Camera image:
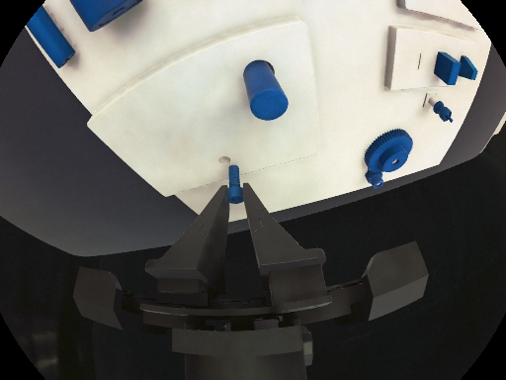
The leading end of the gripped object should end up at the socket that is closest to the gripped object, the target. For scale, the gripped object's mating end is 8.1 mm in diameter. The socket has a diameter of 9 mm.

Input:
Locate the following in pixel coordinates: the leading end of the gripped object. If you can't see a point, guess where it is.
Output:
[233, 167]
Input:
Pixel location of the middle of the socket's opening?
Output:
[224, 160]
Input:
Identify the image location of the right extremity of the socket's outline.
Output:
[230, 160]
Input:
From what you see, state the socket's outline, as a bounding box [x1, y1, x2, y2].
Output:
[218, 156, 230, 164]
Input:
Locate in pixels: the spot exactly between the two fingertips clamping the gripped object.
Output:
[237, 186]
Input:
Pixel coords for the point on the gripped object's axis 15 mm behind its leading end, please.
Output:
[235, 184]
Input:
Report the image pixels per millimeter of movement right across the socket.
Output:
1.3
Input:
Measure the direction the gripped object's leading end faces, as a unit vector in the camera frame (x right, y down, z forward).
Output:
[-0.11, -0.86, 0.50]
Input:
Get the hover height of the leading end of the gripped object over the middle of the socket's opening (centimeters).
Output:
0.62
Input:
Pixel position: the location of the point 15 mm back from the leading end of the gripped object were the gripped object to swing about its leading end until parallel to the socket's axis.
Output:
[235, 183]
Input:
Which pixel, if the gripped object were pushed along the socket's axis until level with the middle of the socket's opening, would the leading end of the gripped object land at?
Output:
[233, 161]
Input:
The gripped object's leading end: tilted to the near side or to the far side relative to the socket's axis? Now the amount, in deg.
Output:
3 deg to the near side
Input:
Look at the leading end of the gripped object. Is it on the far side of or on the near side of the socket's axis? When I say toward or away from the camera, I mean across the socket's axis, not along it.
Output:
Far side
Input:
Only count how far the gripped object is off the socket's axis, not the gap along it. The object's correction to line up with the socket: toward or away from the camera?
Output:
Toward
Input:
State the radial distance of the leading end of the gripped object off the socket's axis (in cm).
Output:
0.72
